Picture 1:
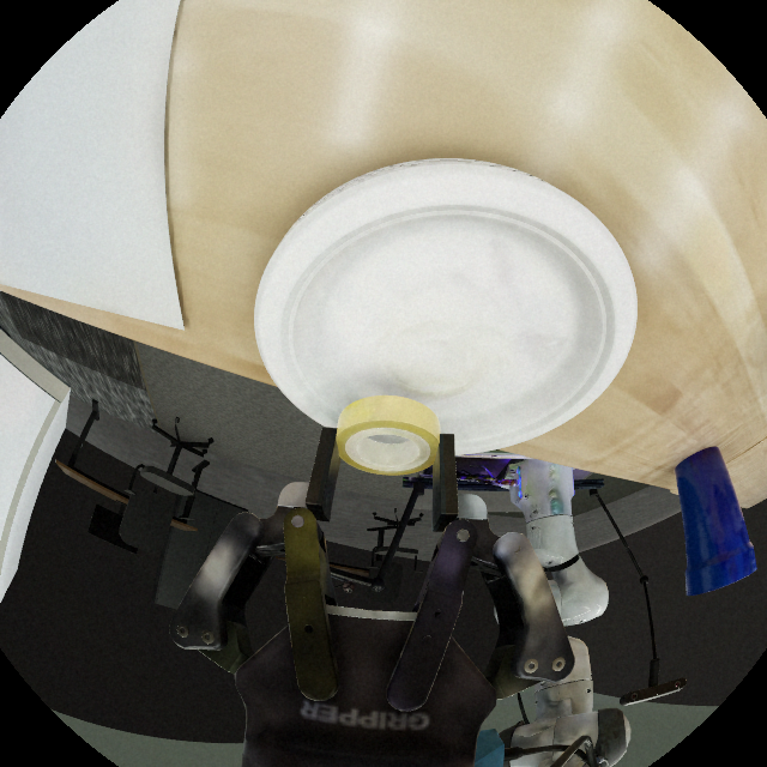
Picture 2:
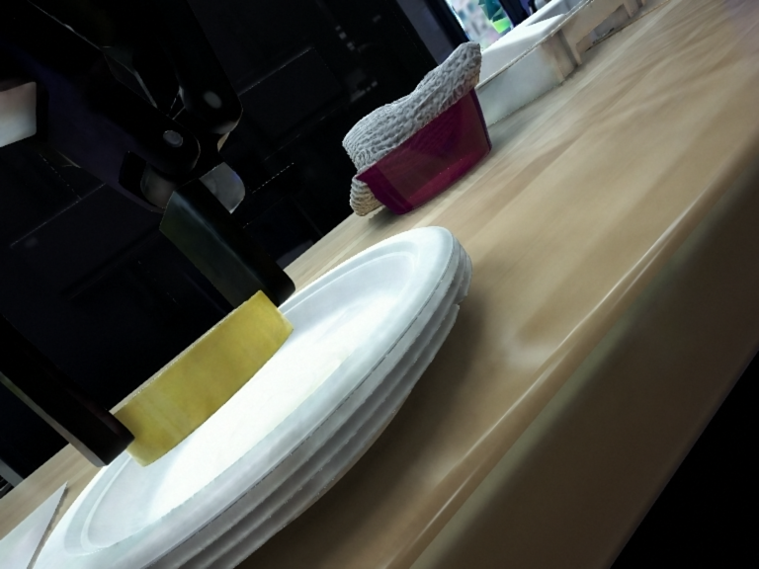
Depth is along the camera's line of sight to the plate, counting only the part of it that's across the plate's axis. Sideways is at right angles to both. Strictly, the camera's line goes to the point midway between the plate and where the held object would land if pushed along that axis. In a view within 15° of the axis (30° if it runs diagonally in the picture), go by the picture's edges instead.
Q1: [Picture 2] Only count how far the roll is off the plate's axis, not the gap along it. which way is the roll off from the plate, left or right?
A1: left

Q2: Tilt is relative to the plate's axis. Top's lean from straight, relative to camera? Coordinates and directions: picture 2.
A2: 5.0° away from the camera.

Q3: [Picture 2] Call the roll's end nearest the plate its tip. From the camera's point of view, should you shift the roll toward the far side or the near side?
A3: The far side
